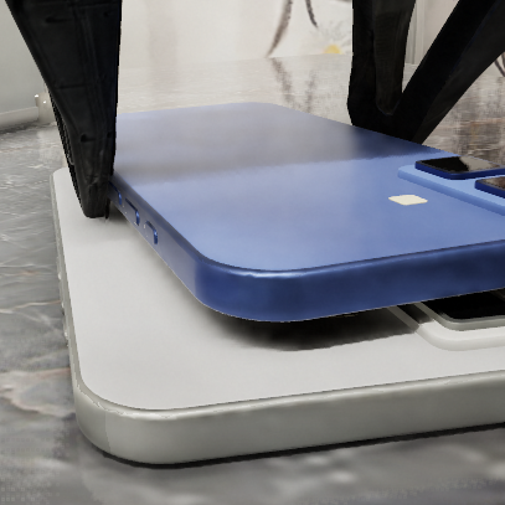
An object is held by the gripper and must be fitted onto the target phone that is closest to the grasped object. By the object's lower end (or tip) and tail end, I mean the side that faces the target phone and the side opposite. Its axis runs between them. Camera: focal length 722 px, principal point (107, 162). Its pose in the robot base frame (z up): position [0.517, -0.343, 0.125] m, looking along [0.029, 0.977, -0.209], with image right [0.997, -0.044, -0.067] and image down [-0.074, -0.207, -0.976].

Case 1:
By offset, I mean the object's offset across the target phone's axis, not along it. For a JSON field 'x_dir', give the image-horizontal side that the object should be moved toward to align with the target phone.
left
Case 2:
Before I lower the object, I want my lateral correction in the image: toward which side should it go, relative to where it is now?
The left.
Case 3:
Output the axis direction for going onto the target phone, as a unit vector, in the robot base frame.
[0.00, 0.00, -1.00]
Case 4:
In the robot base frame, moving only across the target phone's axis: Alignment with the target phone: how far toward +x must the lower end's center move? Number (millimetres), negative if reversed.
-10.9
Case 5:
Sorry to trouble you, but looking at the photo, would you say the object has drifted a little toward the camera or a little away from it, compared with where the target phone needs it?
away
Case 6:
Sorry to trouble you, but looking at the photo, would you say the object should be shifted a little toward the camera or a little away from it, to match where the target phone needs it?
toward
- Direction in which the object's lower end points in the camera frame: [0.06, 0.97, 0.22]
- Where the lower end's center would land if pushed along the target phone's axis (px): (253, 203)
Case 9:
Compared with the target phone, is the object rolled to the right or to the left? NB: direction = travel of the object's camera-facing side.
Right
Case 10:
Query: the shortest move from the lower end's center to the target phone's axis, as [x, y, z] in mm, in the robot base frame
[-10.9, -11.2, 0.0]
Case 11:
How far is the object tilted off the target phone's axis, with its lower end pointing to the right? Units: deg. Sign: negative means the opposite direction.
0
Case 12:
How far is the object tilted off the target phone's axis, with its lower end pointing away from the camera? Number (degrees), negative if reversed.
0
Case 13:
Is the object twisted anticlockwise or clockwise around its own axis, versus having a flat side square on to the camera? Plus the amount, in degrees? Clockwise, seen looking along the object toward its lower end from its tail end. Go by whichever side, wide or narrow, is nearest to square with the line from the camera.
Anticlockwise, 23°
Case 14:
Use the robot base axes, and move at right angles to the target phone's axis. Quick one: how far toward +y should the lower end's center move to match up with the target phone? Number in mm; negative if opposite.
-11.2
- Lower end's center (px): (253, 179)
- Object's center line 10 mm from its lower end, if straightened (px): (252, 138)
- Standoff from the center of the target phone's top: 5.8 mm
